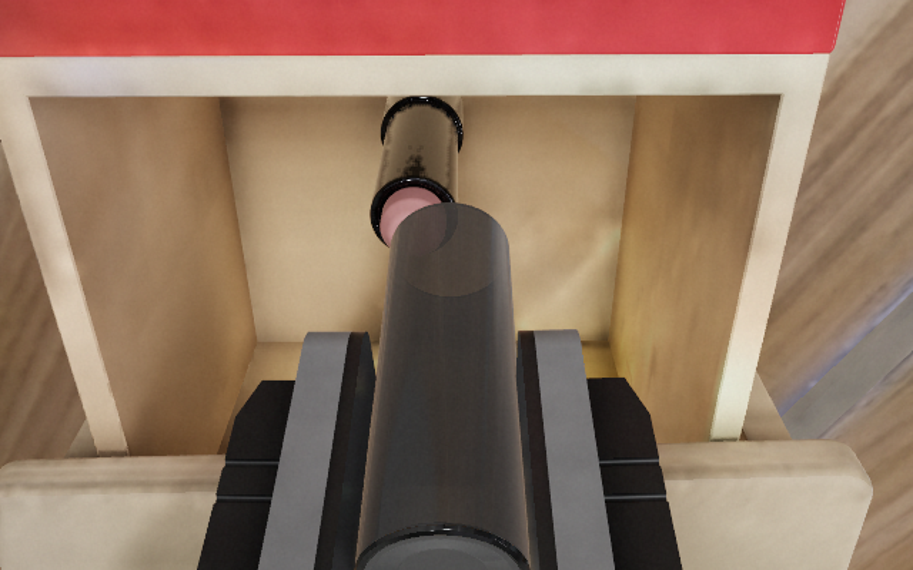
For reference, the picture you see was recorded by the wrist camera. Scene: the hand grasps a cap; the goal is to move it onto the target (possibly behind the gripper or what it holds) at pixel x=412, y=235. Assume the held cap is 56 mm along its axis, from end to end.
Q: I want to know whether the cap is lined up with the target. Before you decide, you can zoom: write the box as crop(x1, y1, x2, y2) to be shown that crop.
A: crop(260, 40, 630, 410)
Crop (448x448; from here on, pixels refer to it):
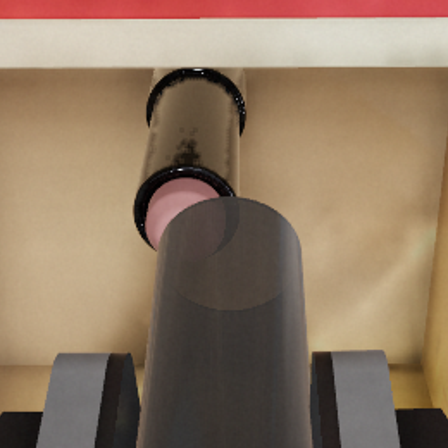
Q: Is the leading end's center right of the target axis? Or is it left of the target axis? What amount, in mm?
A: right, 6 mm
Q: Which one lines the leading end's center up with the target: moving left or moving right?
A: left
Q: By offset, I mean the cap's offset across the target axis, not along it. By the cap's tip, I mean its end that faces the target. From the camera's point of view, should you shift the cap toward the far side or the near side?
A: The far side
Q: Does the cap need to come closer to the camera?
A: No.
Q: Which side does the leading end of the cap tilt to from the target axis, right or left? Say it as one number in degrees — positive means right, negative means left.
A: +1
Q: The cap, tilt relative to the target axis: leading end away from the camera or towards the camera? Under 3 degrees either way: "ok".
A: towards
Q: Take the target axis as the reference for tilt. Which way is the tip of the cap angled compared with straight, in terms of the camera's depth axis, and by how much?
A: Toward the camera, 7°
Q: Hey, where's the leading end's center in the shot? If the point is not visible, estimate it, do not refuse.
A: [229, 256]
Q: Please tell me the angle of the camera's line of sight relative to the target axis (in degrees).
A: 28 degrees
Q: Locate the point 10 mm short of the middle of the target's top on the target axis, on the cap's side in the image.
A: [181, 272]
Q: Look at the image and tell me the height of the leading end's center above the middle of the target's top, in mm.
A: 14 mm
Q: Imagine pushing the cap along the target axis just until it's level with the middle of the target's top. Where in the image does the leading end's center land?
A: [229, 208]
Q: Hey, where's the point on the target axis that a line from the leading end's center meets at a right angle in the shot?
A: [180, 286]
